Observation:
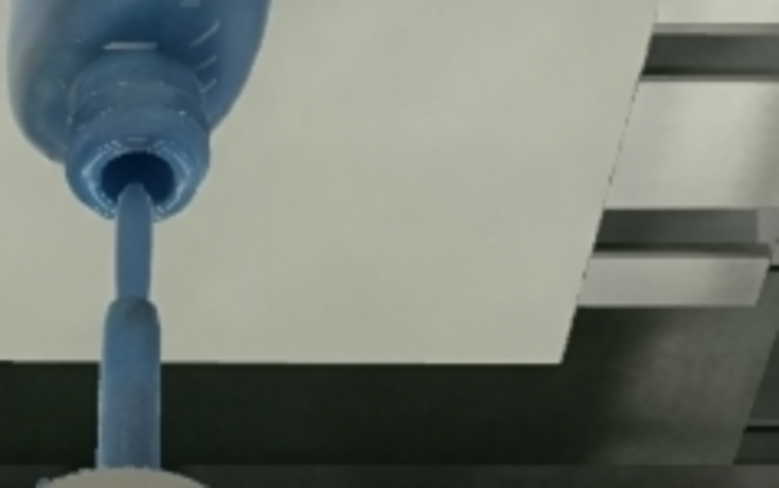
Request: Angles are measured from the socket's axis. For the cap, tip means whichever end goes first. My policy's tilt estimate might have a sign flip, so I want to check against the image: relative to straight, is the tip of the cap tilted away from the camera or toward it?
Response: The tip is tilted toward the camera.
